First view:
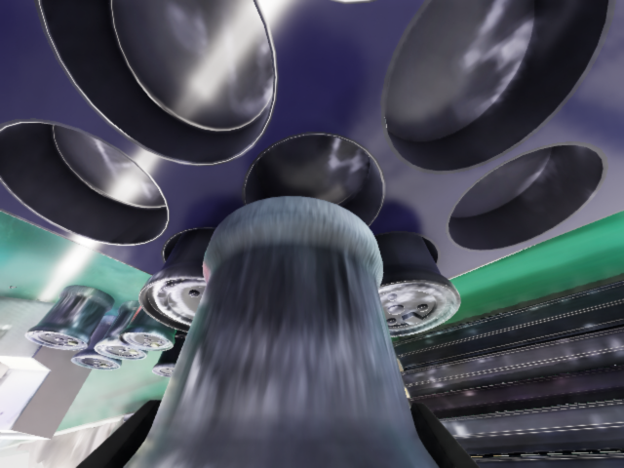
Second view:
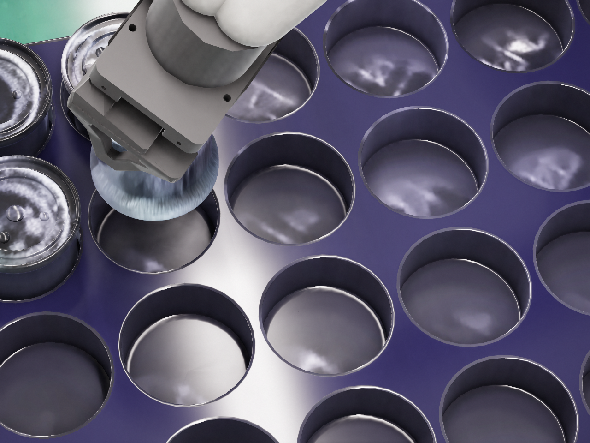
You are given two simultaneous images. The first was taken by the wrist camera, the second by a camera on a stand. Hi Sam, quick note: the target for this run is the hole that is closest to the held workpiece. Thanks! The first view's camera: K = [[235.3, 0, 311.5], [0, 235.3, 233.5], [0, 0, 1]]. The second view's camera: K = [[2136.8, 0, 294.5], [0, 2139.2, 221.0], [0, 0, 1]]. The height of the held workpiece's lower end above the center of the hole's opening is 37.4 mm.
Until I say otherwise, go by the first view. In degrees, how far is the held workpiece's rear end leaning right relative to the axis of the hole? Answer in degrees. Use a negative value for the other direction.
0

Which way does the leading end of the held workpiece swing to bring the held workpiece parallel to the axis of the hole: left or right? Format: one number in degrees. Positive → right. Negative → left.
0

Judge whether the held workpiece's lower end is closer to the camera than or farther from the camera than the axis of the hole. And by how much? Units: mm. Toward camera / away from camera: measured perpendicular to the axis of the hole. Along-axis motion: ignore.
3.7 mm farther

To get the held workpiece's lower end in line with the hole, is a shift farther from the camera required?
no
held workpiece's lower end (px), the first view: (295, 261)
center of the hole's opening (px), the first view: (313, 202)
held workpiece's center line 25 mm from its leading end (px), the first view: (293, 315)
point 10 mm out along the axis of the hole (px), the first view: (314, 214)
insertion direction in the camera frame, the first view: [-0.01, -0.70, 0.71]
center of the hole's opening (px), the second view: (154, 215)
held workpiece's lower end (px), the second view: (154, 166)
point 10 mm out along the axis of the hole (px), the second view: (154, 206)
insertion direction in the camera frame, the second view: [-0.03, 0.50, 0.87]
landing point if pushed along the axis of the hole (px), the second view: (156, 201)
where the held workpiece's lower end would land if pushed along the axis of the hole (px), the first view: (298, 207)
